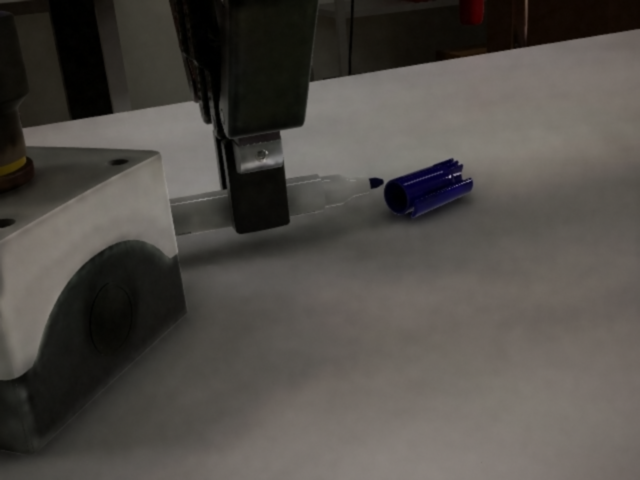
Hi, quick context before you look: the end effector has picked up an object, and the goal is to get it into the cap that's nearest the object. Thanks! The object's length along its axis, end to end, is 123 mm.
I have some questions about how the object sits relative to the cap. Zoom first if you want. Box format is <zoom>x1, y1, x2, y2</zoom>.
<zoom>340, 110, 470, 240</zoom>
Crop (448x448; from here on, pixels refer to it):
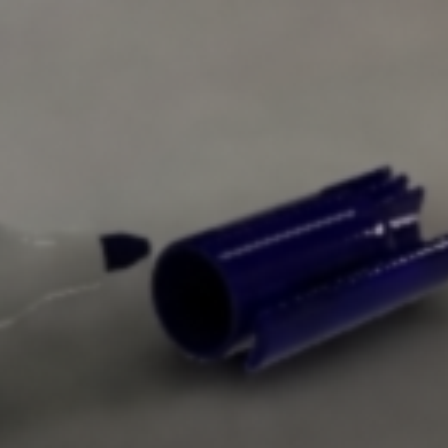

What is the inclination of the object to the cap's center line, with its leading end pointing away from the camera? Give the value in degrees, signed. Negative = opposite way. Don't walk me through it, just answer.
-19

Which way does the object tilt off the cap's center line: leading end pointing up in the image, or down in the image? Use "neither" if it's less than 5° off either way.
down

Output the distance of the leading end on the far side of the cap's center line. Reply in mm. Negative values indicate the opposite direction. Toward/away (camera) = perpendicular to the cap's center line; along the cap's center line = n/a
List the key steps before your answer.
Leading end at [151, 245], cap at [193, 301]
Gap along the axis ≈ 6.1 mm
Pushed straight in, it lands at [187, 233]
Its miss has a component of 17.1 px towards the camera
Scale that way ≈ 5.48 px/mm
Offset = 17.1 / 5.48 = 3.1 mm
=> -3.1

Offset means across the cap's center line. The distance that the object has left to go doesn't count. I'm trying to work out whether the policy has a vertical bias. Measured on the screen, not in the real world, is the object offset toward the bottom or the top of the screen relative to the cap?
Top
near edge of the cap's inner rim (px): [228, 289]
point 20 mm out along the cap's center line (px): [74, 345]
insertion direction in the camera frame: [0.76, -0.30, 0.58]
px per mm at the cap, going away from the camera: 5.4
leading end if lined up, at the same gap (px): [157, 314]
